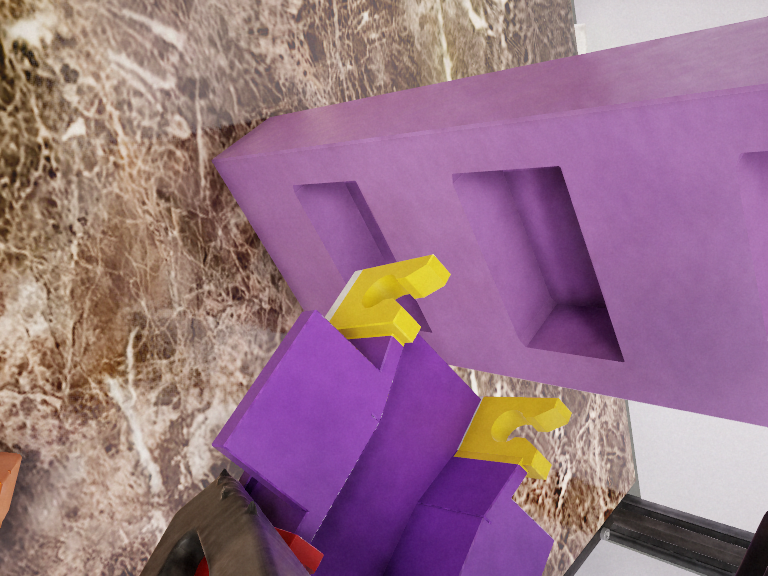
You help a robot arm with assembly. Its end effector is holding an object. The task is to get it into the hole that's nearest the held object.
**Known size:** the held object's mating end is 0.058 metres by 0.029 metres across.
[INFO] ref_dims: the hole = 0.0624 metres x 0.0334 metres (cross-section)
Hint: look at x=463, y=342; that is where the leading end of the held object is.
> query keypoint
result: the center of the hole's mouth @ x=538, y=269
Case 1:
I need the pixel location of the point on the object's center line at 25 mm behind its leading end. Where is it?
x=419, y=428

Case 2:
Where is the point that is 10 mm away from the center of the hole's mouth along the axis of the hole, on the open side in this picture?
x=520, y=293

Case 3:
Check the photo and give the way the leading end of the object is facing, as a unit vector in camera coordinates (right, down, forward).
[0.46, -0.74, 0.48]

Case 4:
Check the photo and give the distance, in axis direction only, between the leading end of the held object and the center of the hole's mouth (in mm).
32 mm

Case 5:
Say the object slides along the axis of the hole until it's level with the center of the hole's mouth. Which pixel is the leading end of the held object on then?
x=525, y=262

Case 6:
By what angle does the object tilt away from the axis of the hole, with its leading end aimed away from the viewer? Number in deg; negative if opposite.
-3

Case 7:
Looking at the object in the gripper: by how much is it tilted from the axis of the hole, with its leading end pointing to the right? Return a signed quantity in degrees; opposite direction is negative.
-9

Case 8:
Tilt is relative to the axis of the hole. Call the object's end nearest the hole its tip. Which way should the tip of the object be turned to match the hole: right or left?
Right

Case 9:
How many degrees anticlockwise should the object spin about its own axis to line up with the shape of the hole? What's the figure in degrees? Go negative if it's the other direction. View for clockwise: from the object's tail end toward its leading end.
-11

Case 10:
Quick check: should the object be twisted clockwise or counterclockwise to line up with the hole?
clockwise

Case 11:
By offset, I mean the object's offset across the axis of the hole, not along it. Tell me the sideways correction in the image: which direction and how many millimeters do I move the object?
Right, 4 mm

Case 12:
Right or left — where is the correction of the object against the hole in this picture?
Right
